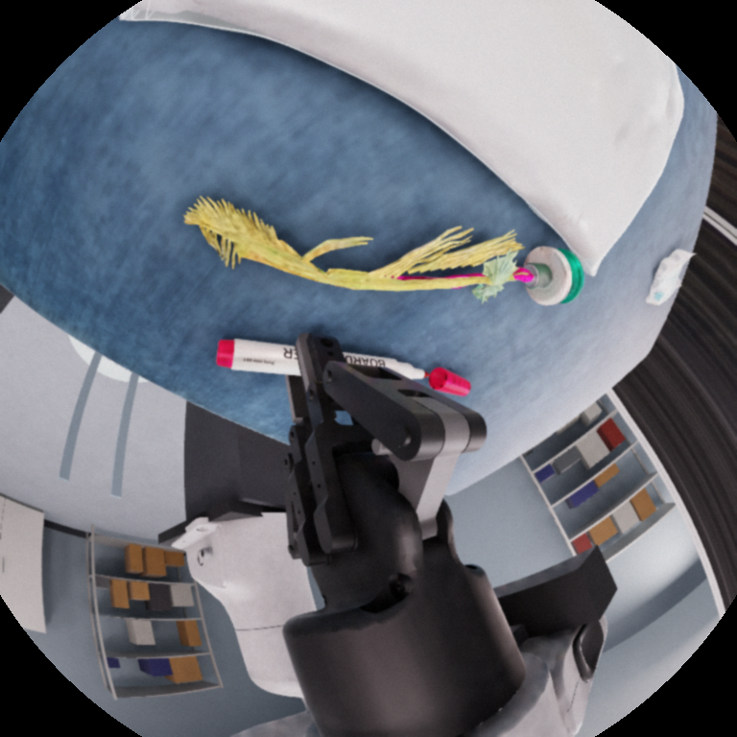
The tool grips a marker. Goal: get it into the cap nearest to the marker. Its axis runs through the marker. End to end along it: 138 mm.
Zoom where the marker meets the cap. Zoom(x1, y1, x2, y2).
zoom(370, 330, 470, 430)
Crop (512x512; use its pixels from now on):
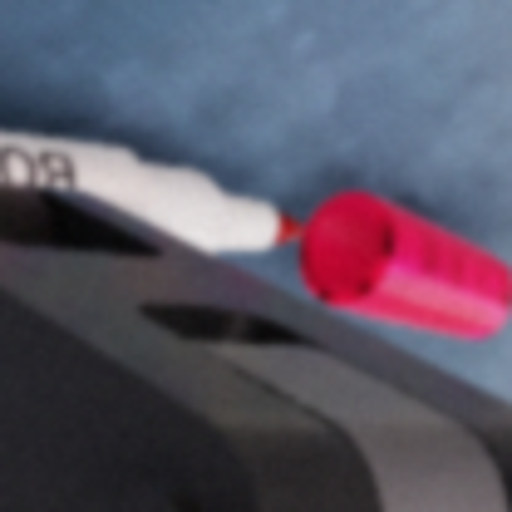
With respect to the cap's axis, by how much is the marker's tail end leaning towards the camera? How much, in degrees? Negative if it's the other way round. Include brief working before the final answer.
Leading end at (301, 230)
20 mm back along its center line: (187, 218)
If it were straight, that would be at (208, 196)
The difference has a component of 14.5 px farther from the camera
At about 5.7 px/mm, that's 14.5 / 5.7 = 2.5 mm
Its tail end leans asin(2.5 / 20) = 7° that way, so its leading end points closer to the camera
So: -7
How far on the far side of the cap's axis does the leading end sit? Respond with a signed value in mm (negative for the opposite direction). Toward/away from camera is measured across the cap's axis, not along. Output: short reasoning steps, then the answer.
Leading end at (301, 230), cap at (345, 248)
Gap along the axis ≈ 11.4 mm
Pushed straight in, it lands at (348, 247)
Its miss has a component of 3.0 px closer to the camera
Scale that way ≈ 5.55 px/mm
Offset = 3.0 / 5.55 = 0.5 mm
So: -0.5
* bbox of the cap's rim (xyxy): [309, 204, 382, 292]
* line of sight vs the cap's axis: 37 degrees
